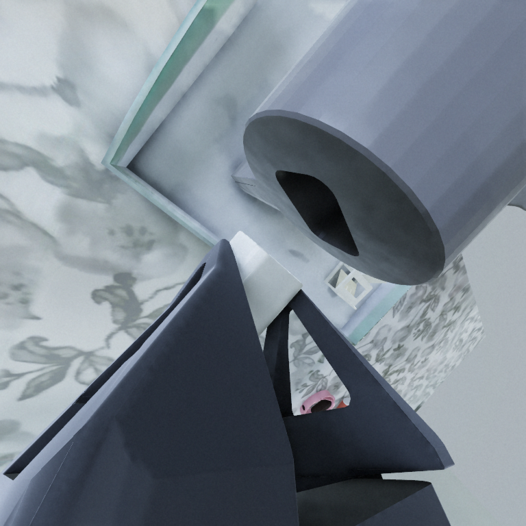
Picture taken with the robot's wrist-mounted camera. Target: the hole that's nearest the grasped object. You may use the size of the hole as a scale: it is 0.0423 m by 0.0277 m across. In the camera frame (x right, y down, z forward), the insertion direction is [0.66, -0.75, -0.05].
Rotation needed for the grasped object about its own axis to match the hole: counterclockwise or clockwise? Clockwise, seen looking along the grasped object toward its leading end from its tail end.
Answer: clockwise

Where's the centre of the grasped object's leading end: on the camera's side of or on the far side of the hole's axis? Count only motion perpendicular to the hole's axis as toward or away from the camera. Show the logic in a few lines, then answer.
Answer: Leading end at [273, 258], hole at [318, 217]
Gap along the axis ≈ 22.6 mm
Pushed straight in, it lands at [303, 224]
Its miss has a component of 15.2 px away from the camera
Scale that way ≈ 0.68 px/mm
Offset = 15.2 / 0.68 = 22.4 mm
Answer: far side

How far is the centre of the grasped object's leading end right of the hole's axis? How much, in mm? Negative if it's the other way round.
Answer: -3.0

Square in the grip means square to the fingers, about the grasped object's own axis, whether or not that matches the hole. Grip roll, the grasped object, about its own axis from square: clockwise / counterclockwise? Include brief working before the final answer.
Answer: Across its leading end, its midline runs from [246, 234] to [293, 276]
Square in the fingers, that would run from [244, 232] to [296, 278]
So it's rolled about 9° clockwise
Answer: clockwise

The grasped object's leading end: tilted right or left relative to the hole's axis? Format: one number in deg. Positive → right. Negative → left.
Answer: -1

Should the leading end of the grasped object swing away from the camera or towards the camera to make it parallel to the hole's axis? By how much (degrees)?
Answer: 0°
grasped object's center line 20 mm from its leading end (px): [247, 287]
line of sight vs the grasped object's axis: 89°
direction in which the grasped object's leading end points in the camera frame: [0.65, -0.76, -0.04]
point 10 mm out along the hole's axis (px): [300, 237]
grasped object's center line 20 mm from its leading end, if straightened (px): [247, 287]
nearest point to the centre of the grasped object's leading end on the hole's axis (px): [278, 262]
